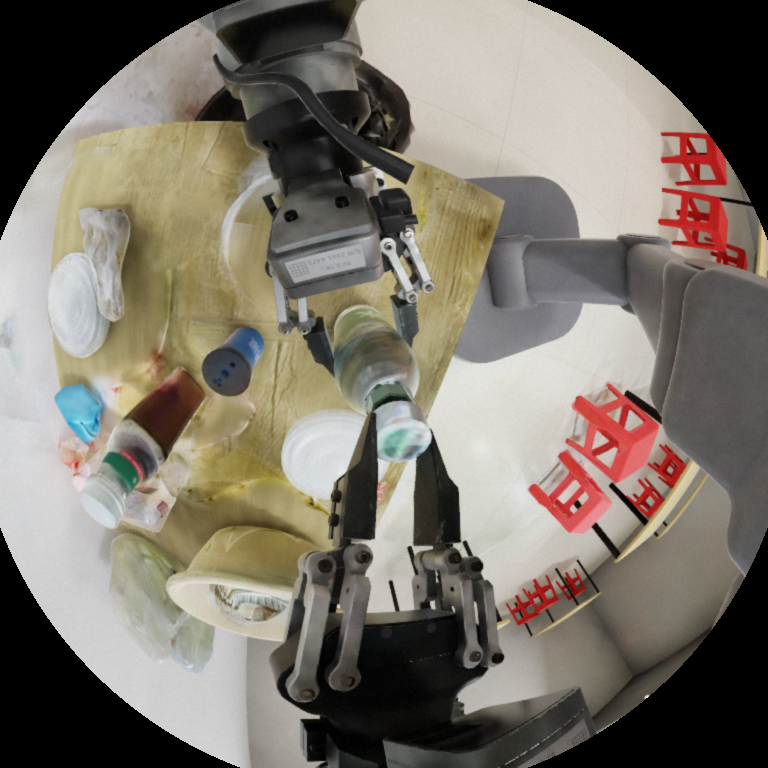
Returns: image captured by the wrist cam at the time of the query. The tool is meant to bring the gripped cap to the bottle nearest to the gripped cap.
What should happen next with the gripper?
Swing the gripped cap's back end 6.9 deg right and 8.7 deg towards the camera, pivoting on its leading end. Move the gripped cap 0.0031 m towards the camera. Then push it straight on.
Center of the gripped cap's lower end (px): [396, 423]
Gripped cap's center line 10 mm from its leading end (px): [399, 437]
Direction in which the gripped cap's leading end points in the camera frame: [-0.11, -0.59, 0.80]
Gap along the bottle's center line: 0.0039 m
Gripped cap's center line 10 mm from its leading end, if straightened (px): [401, 434]
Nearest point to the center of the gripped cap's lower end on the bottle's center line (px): [395, 418]
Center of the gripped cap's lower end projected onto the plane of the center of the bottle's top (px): [395, 418]
